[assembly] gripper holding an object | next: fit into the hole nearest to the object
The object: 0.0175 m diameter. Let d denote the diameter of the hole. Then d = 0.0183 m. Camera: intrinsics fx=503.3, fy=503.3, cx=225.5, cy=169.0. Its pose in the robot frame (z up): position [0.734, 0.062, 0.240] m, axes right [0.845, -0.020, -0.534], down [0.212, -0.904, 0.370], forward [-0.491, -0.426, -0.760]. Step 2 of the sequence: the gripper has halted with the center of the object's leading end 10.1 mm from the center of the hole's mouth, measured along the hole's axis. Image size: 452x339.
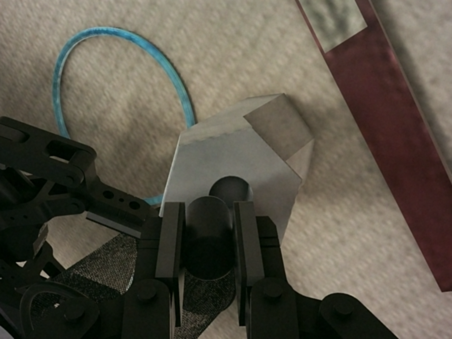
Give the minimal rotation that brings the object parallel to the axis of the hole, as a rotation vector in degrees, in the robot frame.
[-10, 1, 7]

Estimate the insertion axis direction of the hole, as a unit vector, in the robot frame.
[-0.58, -0.23, -0.78]

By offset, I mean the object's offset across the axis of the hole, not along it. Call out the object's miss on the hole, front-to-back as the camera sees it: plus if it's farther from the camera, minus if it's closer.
+2 mm

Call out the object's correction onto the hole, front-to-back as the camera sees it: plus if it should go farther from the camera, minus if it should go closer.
-2 mm

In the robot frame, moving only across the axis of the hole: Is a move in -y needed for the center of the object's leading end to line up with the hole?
No

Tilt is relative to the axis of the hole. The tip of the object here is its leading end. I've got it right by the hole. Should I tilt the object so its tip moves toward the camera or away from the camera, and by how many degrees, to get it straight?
Tip away from the camera, 12°

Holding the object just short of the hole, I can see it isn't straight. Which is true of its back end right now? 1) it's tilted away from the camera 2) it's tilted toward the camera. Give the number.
1
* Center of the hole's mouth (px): (230,197)
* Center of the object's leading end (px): (207,214)
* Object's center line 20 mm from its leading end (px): (208,242)
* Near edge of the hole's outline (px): (227,176)
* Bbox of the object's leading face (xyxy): [185, 194, 229, 233]
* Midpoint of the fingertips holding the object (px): (209,234)
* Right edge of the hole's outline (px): (253,193)
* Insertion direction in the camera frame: [-0.06, -0.20, 0.98]
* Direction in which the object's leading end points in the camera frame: [-0.05, -0.41, 0.91]
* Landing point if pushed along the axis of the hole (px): (206,207)
